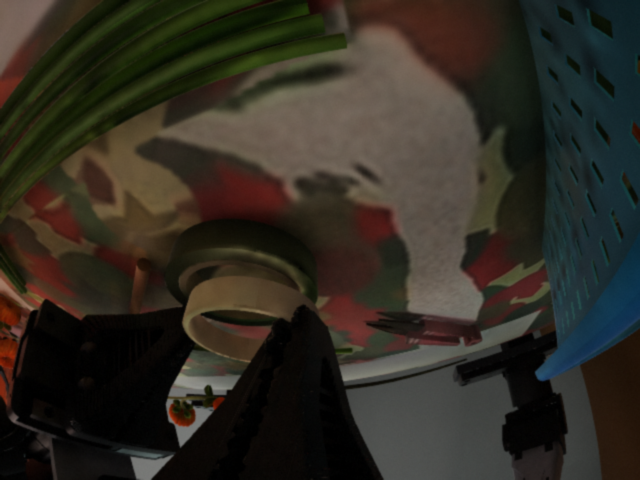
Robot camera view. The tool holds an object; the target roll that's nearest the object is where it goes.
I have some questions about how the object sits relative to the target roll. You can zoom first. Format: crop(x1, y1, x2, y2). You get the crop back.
crop(110, 80, 450, 420)
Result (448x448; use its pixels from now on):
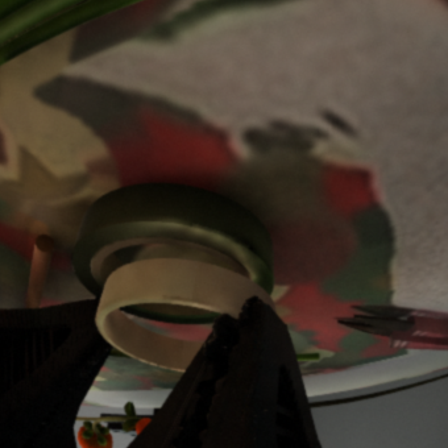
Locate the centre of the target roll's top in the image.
(171, 285)
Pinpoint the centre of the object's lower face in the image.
(188, 310)
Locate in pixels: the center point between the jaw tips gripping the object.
(259, 312)
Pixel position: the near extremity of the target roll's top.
(175, 222)
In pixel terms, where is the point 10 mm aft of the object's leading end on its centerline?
(184, 342)
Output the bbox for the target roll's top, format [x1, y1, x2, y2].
[70, 221, 274, 324]
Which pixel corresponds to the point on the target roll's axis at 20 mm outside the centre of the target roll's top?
(164, 348)
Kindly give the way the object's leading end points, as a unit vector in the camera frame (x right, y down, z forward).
[0.00, -0.72, 0.70]
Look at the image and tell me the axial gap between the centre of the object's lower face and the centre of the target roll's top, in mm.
9.0
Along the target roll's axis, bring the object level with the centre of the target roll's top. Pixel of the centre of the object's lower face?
(191, 282)
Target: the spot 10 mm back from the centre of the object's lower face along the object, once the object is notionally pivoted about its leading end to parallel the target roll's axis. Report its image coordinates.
(186, 343)
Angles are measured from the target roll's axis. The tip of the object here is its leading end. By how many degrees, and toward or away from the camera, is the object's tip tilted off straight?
3.3 degrees, away from the camera.
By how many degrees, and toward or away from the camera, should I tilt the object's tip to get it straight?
3.3 degrees, toward the camera.
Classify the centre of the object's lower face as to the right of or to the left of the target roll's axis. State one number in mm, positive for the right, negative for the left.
5.9
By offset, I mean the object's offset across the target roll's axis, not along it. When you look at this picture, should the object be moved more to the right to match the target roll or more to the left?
left
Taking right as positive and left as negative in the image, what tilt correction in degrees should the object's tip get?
-3.3°
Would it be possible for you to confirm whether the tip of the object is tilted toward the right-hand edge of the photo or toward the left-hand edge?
It is tilted toward the right-hand edge.
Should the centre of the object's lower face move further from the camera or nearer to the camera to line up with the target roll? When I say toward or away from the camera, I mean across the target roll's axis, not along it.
Further
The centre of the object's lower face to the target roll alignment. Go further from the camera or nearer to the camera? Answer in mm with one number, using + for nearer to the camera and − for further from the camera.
-3.3
